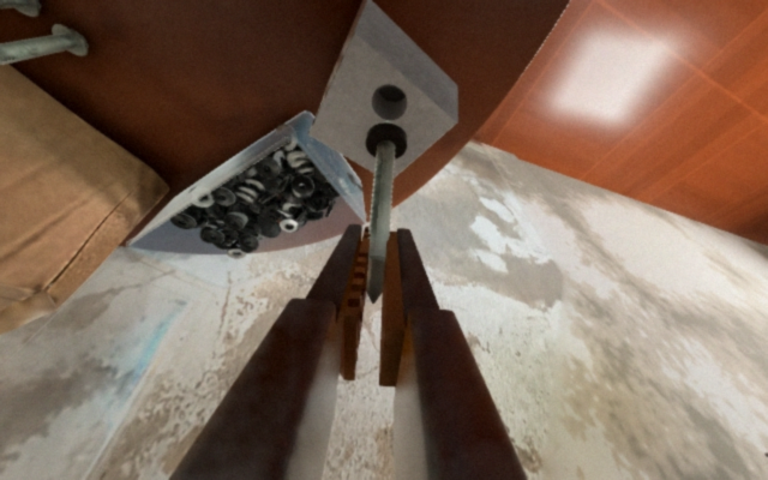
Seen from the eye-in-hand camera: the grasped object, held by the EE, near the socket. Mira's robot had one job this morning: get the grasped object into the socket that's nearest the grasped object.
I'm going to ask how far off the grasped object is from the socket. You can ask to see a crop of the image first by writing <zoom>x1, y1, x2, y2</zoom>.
<zoom>230, 0, 570, 340</zoom>
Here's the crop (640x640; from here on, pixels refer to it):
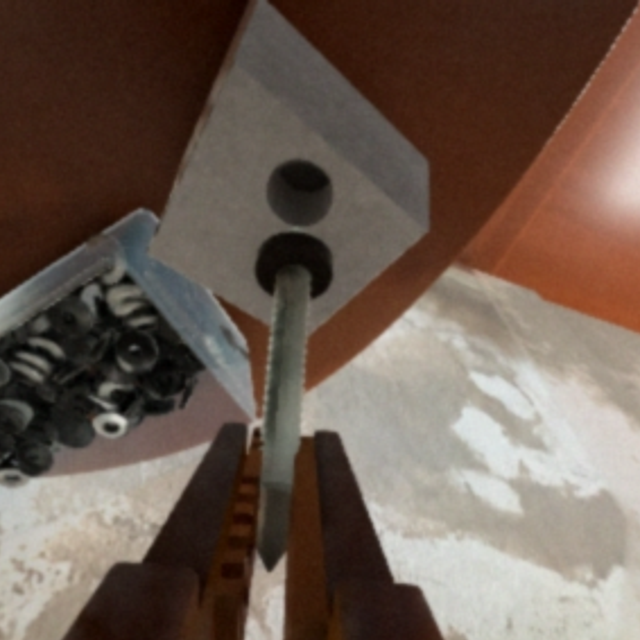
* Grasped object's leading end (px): (296, 246)
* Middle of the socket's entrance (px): (299, 195)
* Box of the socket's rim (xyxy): [266, 159, 333, 226]
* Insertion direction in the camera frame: [0.14, -0.88, 0.46]
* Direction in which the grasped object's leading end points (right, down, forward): [0.07, -0.94, 0.34]
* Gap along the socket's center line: 27.4 mm
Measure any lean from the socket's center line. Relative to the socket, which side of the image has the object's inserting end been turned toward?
Left
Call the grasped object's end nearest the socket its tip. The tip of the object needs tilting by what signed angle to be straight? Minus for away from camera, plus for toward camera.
-7°
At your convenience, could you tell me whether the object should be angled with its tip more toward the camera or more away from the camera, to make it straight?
Away
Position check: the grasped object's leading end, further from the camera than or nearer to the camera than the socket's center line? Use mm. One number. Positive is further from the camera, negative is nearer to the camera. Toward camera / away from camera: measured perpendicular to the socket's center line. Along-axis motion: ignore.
-8.1
